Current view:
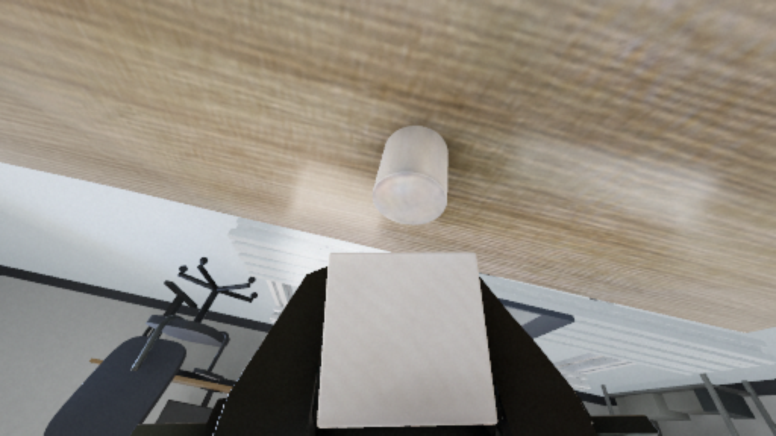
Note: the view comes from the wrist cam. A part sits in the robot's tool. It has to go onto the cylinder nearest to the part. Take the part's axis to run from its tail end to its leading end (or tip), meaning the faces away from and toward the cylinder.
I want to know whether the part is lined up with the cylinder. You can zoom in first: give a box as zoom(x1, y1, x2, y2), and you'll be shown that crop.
zoom(260, 50, 590, 380)
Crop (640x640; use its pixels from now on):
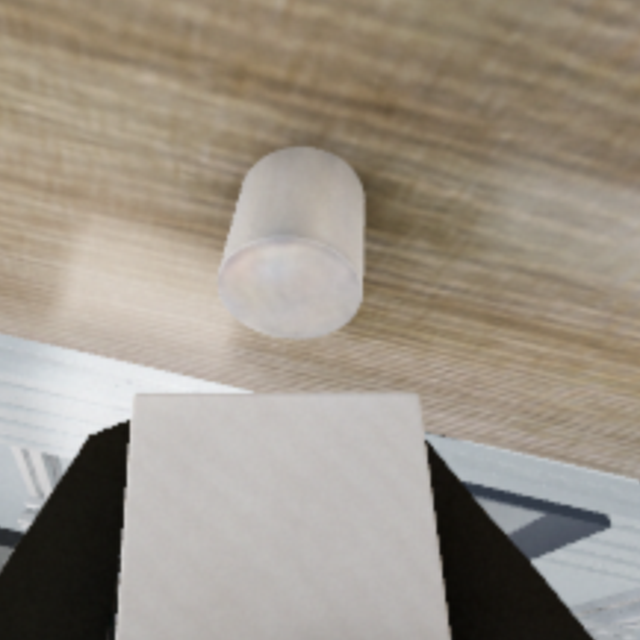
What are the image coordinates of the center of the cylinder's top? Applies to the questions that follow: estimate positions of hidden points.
(288, 294)
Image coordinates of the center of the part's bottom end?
(256, 430)
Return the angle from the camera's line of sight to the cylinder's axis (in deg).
46
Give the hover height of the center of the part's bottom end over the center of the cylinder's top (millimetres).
30.8
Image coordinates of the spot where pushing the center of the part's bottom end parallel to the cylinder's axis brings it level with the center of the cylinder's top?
(278, 292)
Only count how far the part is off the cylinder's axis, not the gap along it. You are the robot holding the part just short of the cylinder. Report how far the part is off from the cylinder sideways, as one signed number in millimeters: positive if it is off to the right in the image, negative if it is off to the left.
-2.0 mm
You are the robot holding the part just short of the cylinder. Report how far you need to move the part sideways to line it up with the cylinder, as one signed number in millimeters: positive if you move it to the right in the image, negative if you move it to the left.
+2.0 mm
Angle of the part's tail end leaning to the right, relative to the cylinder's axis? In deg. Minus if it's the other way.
10
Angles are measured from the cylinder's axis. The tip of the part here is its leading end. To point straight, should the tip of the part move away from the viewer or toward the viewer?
away
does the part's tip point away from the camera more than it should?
no
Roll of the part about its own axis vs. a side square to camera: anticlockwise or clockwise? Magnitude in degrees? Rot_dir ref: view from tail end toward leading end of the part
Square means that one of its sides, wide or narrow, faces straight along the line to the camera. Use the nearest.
4° clockwise
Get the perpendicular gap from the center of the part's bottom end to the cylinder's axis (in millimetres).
2.0
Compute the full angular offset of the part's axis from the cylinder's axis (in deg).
23
